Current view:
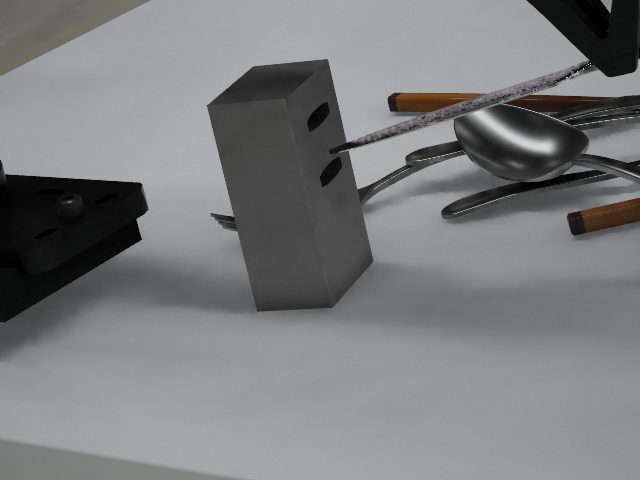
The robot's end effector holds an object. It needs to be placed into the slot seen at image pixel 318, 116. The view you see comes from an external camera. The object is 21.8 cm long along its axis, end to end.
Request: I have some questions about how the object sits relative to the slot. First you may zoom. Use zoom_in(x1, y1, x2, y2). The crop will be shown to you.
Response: zoom_in(280, 30, 490, 240)
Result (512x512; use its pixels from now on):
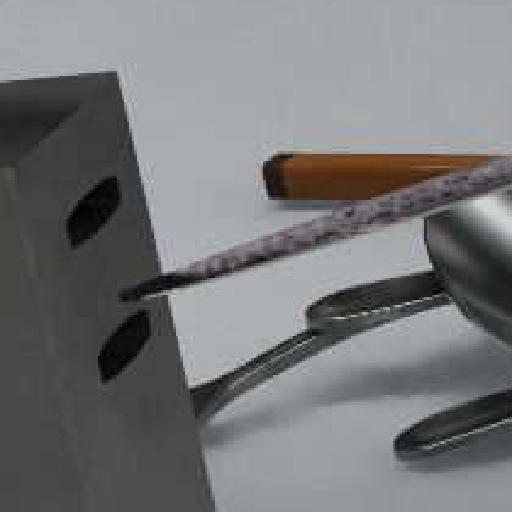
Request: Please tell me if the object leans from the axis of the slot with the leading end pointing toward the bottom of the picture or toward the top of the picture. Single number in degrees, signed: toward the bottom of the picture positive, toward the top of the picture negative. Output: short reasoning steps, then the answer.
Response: Leading end at (118, 297)
50 mm back along its center line: (403, 206)
If it were straight, that would be at (421, 272)
The difference has a component of 66.9 px toward the top of the picture
At about 6.7 px/mm, that's 66.9 / 6.7 = 10.0 mm
Its rear end leans asin(10.0 / 50) = 12° that way, so its leading end points toward the bottom of the picture
Final answer: 12
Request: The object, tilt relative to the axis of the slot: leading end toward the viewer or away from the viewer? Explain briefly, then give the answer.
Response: If it were straight, the object would be seen about 65° from end-on
It's seen about 63° from end-on
Its rear end leans 65 - 63 = 2° toward the viewer, so its leading end points away from the viewer
Final answer: away
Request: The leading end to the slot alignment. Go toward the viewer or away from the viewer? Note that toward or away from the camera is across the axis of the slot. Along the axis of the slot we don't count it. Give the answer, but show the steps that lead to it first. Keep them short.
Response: Leading end at (118, 297), slot at (93, 210)
Gap along the axis ≈ 5.6 mm
Pushed straight in, it lands at (84, 299)
Its miss has a component of 16.5 px toward the viewer
Scale that way ≈ 2.72 px/mm
Offset = 16.5 / 2.72 = 6.1 mm
Final answer: away
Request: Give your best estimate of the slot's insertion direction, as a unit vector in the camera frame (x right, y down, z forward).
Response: [-0.91, 0.06, 0.42]
